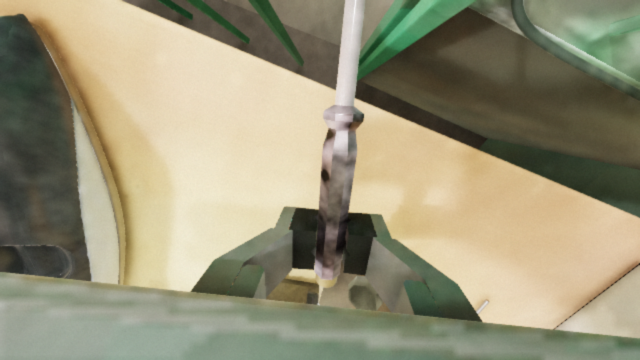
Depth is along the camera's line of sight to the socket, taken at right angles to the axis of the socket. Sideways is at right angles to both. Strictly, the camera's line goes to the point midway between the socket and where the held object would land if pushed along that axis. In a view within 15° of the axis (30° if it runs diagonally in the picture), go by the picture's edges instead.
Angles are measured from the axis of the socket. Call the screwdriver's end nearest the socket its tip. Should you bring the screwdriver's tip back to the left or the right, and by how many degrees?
The left, 4.6°

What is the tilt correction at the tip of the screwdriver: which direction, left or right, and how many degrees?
Left, 4.6°

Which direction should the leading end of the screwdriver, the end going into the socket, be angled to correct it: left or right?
left

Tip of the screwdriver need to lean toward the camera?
No

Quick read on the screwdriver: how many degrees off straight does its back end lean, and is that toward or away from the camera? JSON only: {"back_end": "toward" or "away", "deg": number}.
{"back_end": "away", "deg": 19.0}

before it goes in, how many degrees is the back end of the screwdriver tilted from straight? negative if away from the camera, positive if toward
-19.0°

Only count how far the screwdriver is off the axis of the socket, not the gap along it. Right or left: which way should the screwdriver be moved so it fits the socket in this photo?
right

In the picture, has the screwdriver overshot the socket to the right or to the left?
It has overshot to the left.

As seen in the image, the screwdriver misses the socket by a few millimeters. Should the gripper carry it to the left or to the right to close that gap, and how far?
To the right, 18.3 mm
